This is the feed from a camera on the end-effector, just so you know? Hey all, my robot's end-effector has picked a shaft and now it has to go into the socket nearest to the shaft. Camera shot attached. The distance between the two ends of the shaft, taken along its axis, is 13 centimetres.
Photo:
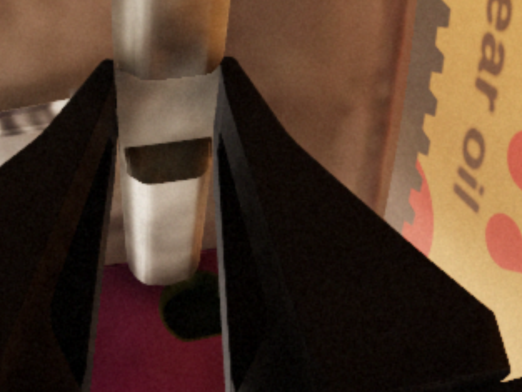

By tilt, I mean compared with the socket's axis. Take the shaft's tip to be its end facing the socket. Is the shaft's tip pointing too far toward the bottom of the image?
Yes
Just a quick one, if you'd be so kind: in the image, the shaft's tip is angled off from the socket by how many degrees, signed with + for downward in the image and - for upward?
+11°
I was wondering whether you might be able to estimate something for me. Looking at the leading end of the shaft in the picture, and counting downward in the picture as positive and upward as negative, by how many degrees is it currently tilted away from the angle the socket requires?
+11°
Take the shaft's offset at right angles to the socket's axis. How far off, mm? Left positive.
10.4 mm
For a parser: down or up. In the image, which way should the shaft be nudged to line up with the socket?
down
